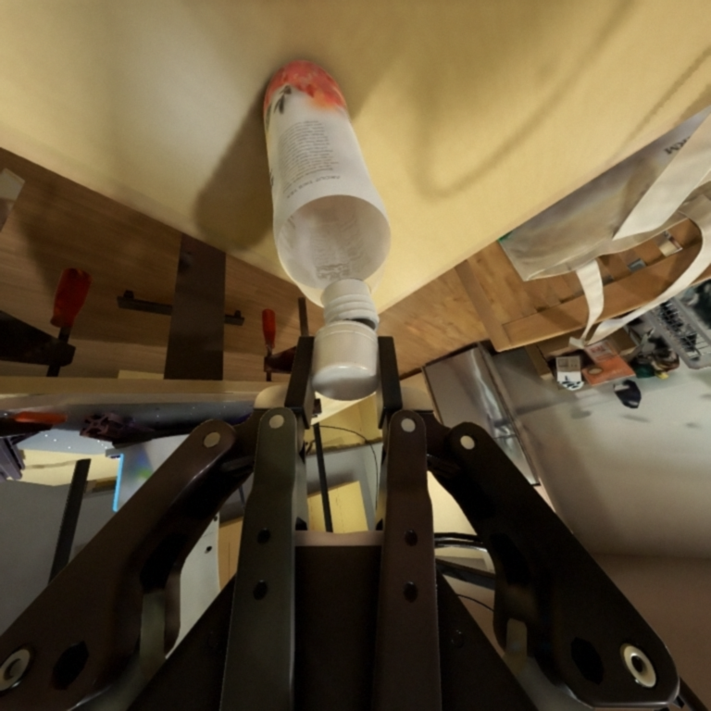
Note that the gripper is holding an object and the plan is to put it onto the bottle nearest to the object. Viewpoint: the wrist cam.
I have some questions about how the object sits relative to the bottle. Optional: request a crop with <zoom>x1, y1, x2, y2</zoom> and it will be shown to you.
<zoom>300, 310, 410, 420</zoom>
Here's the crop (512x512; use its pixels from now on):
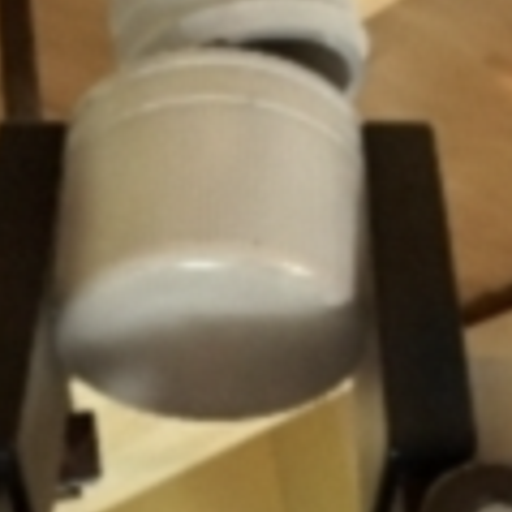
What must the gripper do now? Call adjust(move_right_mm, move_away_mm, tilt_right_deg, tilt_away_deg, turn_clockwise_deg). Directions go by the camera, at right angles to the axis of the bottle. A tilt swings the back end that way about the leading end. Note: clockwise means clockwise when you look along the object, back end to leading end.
adjust(4.8, -2.4, 10, 17, 0)
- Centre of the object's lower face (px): (217, 160)
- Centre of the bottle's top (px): (250, 96)
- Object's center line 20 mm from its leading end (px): (212, 319)
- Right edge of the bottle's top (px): (367, 70)
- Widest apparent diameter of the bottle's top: 238 px
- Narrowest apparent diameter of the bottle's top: 115 px
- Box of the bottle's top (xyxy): [133, 28, 365, 152]
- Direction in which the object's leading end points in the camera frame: [0.00, -0.77, 0.64]
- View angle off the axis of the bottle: 61°
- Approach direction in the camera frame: [-0.20, -0.90, 0.39]
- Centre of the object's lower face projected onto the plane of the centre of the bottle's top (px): (208, 116)
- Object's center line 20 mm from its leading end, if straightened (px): (254, 340)
